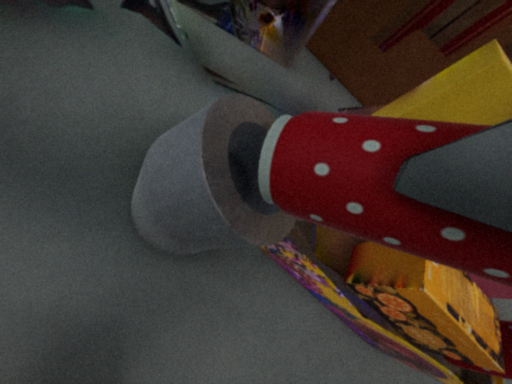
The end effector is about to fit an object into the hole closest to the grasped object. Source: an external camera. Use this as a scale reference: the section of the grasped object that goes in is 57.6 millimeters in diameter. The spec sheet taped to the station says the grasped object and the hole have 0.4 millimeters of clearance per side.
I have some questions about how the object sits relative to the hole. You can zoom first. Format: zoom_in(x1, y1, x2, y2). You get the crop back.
zoom_in(190, 40, 420, 270)
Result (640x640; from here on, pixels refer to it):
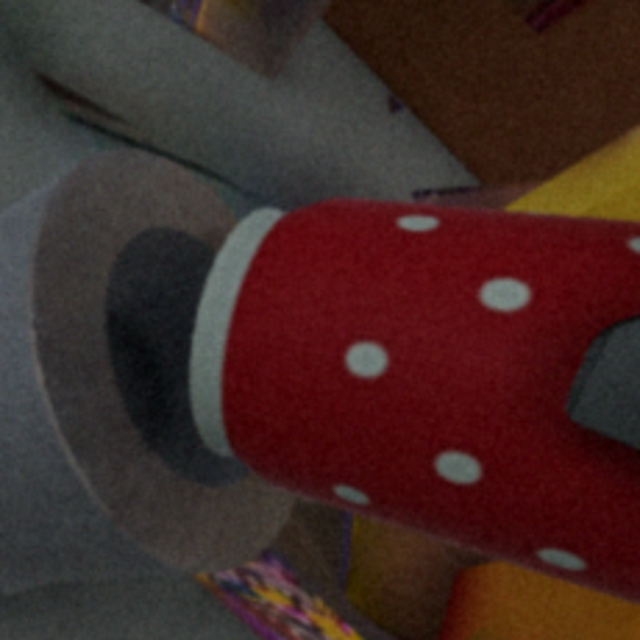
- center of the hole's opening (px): (201, 356)
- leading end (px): (253, 337)
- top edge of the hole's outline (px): (160, 226)
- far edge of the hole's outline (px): (263, 335)
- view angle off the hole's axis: 55.2°
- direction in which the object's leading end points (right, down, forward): [-0.84, -0.24, 0.48]
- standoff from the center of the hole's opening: 13.6 mm
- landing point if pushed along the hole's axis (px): (203, 353)
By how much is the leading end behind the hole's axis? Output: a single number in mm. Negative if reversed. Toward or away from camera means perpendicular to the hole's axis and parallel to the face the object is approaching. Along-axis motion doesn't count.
0.9
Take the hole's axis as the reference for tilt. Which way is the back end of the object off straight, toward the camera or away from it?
Away from the camera, by 2.2°.
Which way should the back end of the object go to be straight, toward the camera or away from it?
Toward the camera, by 2.2°.
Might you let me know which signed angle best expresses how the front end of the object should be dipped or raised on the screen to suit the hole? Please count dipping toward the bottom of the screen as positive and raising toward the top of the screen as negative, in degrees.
+26.5°
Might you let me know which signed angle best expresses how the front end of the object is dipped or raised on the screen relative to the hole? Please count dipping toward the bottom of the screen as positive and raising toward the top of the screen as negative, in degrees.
-26.5°
